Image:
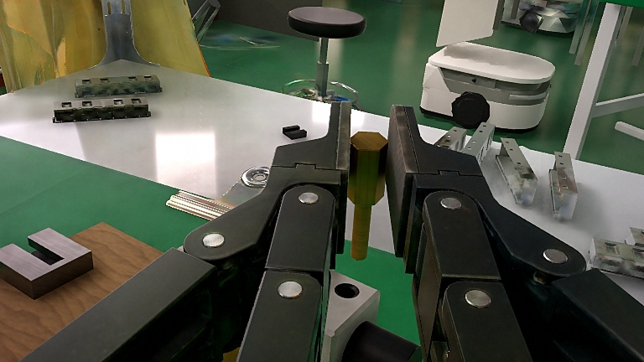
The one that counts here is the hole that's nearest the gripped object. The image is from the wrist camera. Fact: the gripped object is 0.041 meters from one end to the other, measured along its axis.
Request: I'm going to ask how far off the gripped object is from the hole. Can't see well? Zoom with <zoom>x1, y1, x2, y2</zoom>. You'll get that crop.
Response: <zoom>260, 140, 470, 350</zoom>
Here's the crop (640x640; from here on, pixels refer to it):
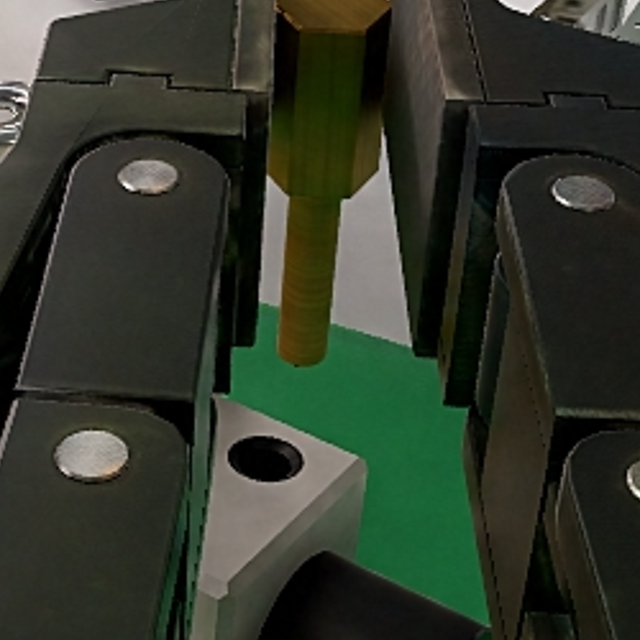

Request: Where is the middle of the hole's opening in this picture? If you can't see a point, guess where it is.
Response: (265, 458)

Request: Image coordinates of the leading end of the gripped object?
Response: (301, 356)

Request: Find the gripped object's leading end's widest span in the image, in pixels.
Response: 50 px

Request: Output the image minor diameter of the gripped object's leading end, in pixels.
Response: 33 px

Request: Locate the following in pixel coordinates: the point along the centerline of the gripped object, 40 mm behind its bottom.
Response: (331, 10)

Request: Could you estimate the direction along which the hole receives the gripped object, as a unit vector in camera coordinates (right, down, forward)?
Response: [-0.07, 0.89, 0.45]

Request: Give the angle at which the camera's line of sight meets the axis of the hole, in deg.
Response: 54°

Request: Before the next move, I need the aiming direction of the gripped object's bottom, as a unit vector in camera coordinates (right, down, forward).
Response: [-0.03, 0.83, 0.56]

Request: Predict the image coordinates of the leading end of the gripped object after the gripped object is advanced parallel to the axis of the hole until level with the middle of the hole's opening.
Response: (287, 475)

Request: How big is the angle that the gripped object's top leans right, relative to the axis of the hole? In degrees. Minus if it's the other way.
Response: -1

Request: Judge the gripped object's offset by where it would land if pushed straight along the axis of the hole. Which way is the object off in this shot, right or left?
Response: It's off to the right.

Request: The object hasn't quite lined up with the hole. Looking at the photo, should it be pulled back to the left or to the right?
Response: It should be pulled back to the left.

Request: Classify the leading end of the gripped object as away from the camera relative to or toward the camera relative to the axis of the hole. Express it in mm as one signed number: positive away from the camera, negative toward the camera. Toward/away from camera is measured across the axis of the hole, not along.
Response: -2

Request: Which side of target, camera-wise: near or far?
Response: Near.

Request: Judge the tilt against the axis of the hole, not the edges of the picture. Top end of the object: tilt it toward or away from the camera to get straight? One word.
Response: away

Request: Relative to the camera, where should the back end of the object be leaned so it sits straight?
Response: Away from the camera
